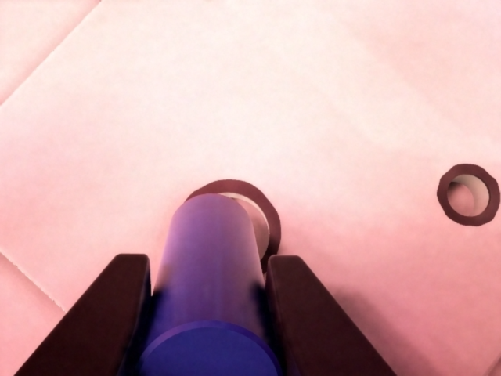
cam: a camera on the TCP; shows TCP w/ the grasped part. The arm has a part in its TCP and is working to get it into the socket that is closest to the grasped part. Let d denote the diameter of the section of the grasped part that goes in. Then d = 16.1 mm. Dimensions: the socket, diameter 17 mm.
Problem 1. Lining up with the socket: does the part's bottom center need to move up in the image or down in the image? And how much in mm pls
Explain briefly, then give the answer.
Bottom at [211, 233], socket at [227, 234]
Gap along the axis ≈ 7.4 mm
Pushed straight in, it lands at [214, 237]
Its miss has a component of 2.9 px down in the image
Scale that way ≈ 4.95 px/mm
Offset = 2.9 / 4.95 = 0.6 mm
Answer: Up, 0.6 mm
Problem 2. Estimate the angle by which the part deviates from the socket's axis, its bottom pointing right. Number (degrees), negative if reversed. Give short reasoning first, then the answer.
Bottom at [211, 233]
30 mm back along its center line: [209, 305]
If it were straight, that would be at [192, 214]
The difference has a component of 16.0 px right
At about 7.29 px/mm, that's 16.0 / 7.29 = 2.2 mm
Its upper end leans asin(2.2 / 30) = 4° that way, so its bottom points left
Answer: -4
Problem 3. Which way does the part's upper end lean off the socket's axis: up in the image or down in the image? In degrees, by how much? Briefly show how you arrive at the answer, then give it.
Bottom at [211, 233]
30 mm back along its center line: [209, 305]
If it were straight, that would be at [192, 214]
The difference has a component of 90.4 px down in the image
At about 7.36 px/mm, that's 90.4 / 7.36 = 12.3 mm
Its upper end leans asin(12.3 / 30) = 24° that way, so its bottom points up in the image
Answer: Down, 24°
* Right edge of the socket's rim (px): [269, 234]
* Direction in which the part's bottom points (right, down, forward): [-0.06, -0.25, 0.97]
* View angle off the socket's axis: 6°
